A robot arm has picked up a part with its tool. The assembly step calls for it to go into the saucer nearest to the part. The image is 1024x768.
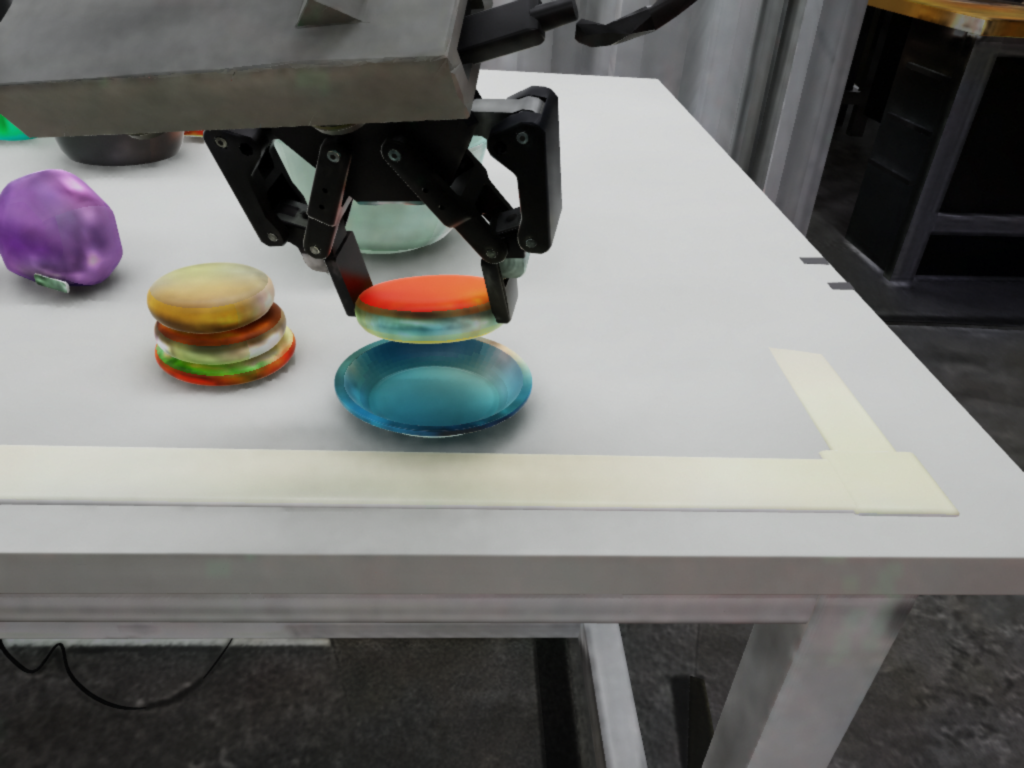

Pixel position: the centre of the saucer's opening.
x=434, y=377
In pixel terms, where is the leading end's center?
x=434, y=326
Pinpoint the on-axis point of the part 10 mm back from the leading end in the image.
x=433, y=306
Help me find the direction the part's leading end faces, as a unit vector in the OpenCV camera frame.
[0.03, 0.93, 0.36]
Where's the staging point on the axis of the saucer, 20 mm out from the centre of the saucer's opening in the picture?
x=434, y=343
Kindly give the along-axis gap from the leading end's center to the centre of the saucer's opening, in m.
0.0295 m
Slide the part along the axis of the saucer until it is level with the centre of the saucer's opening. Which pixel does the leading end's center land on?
x=434, y=377
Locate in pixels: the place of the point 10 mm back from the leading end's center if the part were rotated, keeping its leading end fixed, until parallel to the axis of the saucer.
x=434, y=308
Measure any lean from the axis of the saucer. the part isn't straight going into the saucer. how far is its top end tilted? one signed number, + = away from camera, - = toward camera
+13°
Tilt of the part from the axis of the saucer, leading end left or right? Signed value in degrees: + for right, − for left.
4
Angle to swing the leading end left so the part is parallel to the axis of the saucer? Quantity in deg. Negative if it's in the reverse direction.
4
